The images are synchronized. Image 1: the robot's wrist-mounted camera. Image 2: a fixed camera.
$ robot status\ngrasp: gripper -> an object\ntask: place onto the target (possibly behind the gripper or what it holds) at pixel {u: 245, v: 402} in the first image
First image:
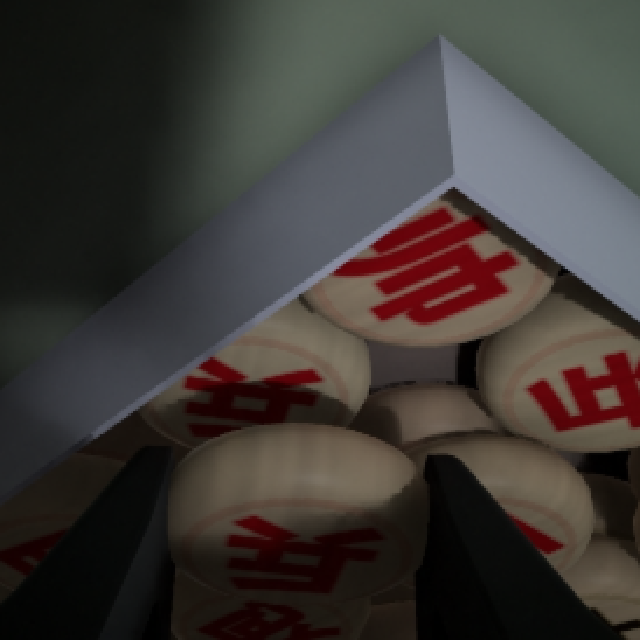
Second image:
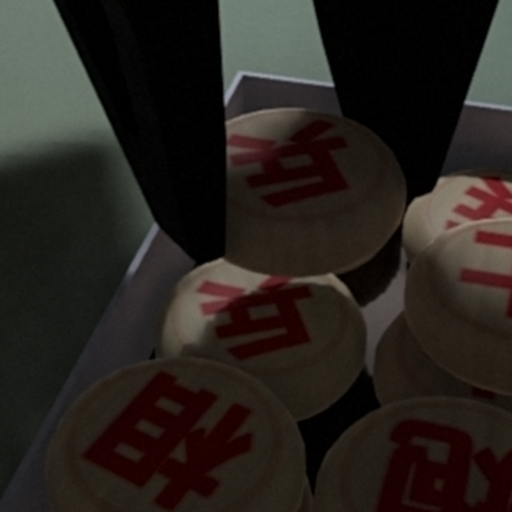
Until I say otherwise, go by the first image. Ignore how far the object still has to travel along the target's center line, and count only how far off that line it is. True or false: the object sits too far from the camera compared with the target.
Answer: False
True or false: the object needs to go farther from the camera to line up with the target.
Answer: True
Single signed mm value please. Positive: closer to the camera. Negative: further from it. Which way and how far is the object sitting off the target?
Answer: 2.6
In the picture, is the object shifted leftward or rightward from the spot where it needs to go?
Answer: It's shifted rightward.
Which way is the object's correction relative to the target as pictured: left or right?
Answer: Left
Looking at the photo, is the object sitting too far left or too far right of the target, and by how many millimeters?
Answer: Too far right, 5.6 mm
